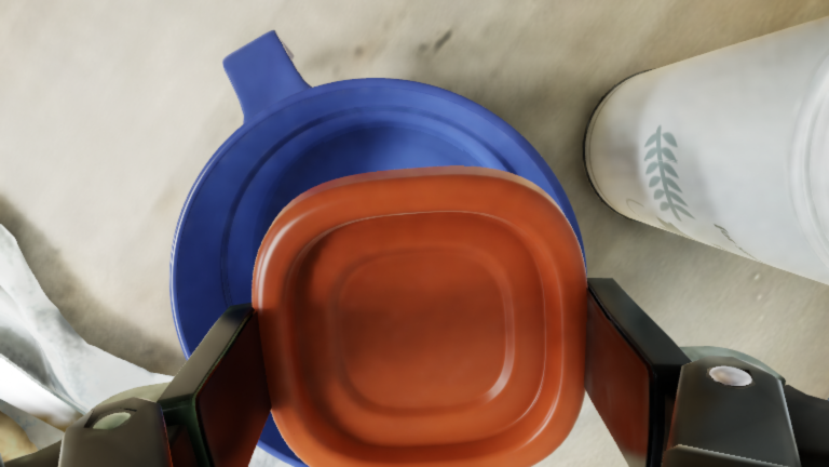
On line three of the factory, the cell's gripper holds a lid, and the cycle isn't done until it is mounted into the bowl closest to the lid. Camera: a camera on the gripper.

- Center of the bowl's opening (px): (377, 293)
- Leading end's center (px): (422, 326)
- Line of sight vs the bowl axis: 15.9°
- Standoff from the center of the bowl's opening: 22.8 mm
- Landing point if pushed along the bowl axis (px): (421, 297)
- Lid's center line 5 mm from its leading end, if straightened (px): (422, 334)
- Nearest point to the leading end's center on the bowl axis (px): (369, 322)
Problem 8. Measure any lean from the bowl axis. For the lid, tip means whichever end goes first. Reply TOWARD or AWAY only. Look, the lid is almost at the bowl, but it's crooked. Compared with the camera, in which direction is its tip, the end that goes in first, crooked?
TOWARD
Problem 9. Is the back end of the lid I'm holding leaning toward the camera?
No.
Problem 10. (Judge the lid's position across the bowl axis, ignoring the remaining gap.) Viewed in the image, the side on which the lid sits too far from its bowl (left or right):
Right
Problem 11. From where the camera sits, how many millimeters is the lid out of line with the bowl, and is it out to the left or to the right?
11.1 mm, to the right
